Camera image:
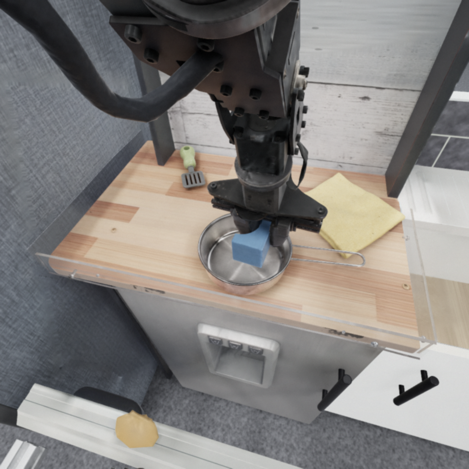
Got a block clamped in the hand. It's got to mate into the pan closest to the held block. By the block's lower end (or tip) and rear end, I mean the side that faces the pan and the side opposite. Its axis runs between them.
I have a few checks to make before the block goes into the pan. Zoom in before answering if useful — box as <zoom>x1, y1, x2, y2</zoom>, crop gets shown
<zoom>150, 160, 330, 340</zoom>
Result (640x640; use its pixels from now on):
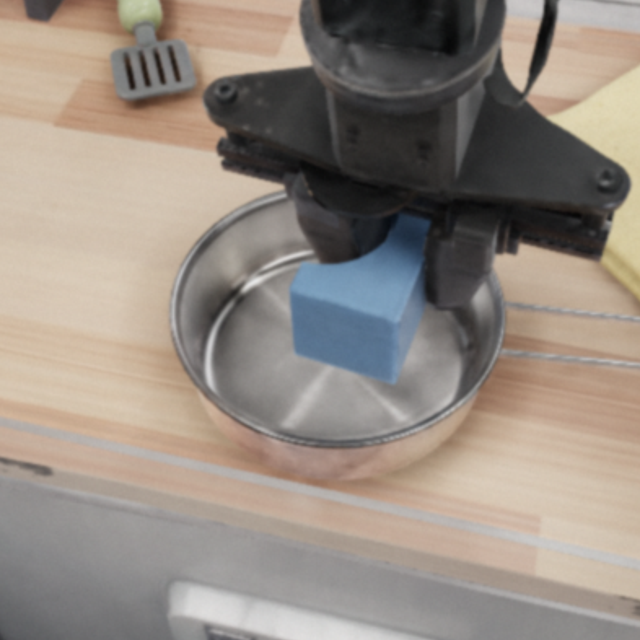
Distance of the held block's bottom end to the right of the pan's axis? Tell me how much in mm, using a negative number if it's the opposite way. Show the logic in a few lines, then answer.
Lower end at [378, 287], pan at [336, 300]
Gap along the axis ≈ 4.1 mm
Pushed straight in, it lands at [378, 296]
Its miss has a component of 42.2 px to the right
Scale that way ≈ 3.4 px/mm
Offset = 42.2 / 3.4 = 12.4 mm
Answer: 12.4
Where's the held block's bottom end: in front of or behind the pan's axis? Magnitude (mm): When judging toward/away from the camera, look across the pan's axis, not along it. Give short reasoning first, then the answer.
Lower end at [378, 287], pan at [336, 300]
Gap along the axis ≈ 4.1 mm
Pushed straight in, it lands at [378, 296]
Its miss has a component of 4.9 px away from the viewer
Scale that way ≈ 2.63 px/mm
Offset = 4.9 / 2.63 = 1.9 mm
Answer: Behind, 1.9 mm
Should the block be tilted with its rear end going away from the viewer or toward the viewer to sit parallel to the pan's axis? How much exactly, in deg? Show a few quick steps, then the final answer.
Lower end at [378, 287]
30 mm back along its center line: [381, 219]
If it were straight, that would be at [381, 215]
The difference has a component of 3.4 px toward the viewer
At about 2.68 px/mm, that's 3.4 / 2.68 = 1.3 mm
Its rear end leans asin(1.3 / 30) = 2° that way, so its lower end points away from the viewer
Answer: Away, 2 degrees
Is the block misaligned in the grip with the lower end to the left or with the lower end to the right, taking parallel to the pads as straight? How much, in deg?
0 degrees
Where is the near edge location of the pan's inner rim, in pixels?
[332, 439]
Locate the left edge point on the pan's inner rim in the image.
[176, 298]
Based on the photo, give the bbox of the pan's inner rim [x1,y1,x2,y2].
[178, 188, 496, 437]
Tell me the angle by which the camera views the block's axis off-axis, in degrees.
38 degrees
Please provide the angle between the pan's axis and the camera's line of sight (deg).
39 degrees
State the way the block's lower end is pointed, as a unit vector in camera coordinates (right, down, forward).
[0.04, 0.63, 0.78]
